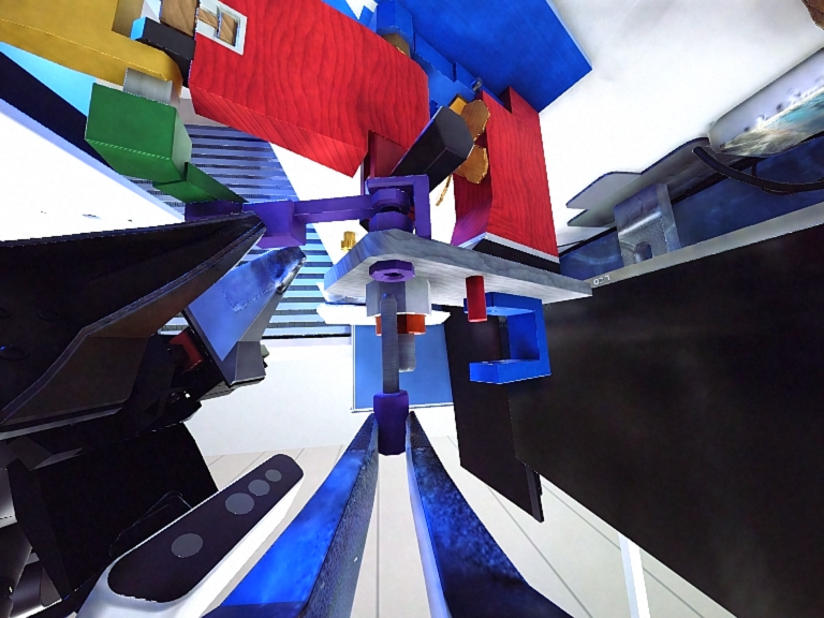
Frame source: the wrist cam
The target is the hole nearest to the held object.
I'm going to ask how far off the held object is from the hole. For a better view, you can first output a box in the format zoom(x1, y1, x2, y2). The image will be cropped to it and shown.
zoom(330, 250, 470, 390)
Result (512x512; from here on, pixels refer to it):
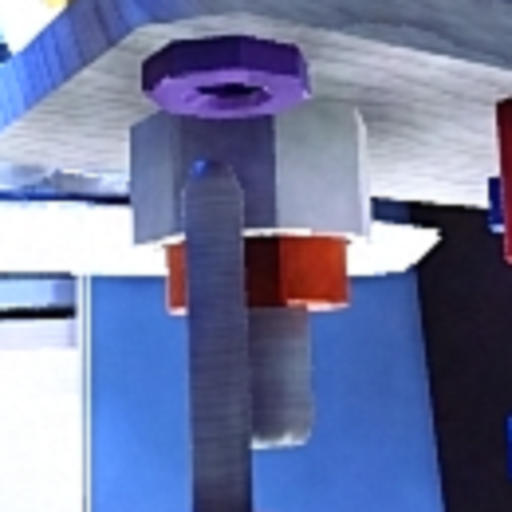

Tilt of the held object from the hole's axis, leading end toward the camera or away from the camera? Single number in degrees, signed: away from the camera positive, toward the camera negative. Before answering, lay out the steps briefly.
If it were straight, the held object would be seen about 77° from end-on
It's seen about 78° from end-on
Its tail end leans 78 - 77 = 1° away from the camera, so its leading end points toward the camera
=> -1

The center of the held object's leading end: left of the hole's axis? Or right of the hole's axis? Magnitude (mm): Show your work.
Leading end at (211, 161), hole at (227, 97)
Gap along the axis ≈ 6.6 mm
Pushed straight in, it lands at (210, 108)
Its miss has a component of 18.1 px left
Scale that way ≈ 8.52 px/mm
Offset = 18.1 / 8.52 = 2.1 mm
=> 2.1 mm left

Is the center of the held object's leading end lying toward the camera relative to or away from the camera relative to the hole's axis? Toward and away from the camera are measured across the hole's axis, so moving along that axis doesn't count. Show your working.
Leading end at (211, 161), hole at (227, 97)
Gap along the axis ≈ 6.6 mm
Pushed straight in, it lands at (210, 108)
Its miss has a component of 10.9 px away from the camera
Scale that way ≈ 2.41 px/mm
Offset = 10.9 / 2.41 = 4.5 mm
=> away
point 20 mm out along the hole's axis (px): (232, 269)
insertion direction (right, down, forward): [-0.04, -0.99, 0.16]
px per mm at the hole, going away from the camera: 2.5
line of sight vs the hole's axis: 73°
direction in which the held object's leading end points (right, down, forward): [-0.05, -0.99, 0.15]
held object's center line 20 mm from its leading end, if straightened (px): (215, 330)
